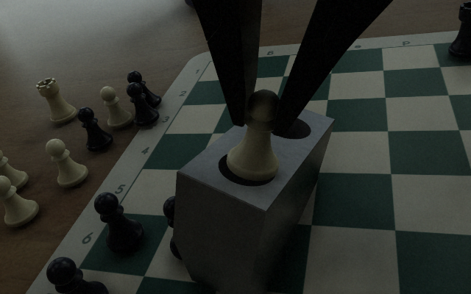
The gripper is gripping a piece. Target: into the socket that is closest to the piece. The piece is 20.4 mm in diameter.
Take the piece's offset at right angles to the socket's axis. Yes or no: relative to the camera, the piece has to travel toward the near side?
Yes
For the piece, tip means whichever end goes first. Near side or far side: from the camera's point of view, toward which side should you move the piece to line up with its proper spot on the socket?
Near side
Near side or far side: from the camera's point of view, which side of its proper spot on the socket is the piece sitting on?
Far side
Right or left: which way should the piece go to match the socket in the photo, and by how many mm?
Left, 1.7 mm
